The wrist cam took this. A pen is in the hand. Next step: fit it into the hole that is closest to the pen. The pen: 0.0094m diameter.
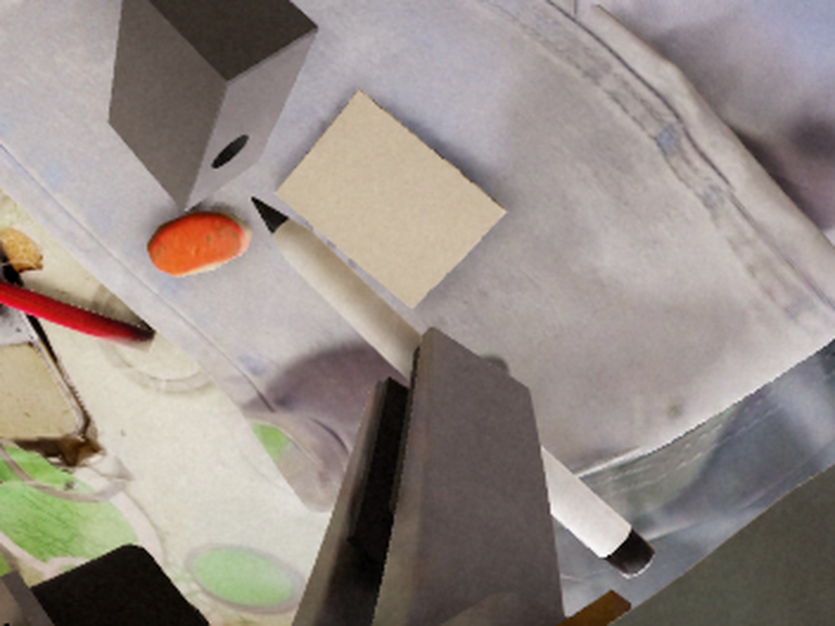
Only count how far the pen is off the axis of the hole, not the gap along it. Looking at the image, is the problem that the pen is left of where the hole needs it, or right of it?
It's left of it.

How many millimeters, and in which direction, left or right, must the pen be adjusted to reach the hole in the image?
3.9 mm, right

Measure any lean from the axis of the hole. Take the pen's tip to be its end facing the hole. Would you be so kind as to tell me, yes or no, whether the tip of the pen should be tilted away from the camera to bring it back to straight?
No
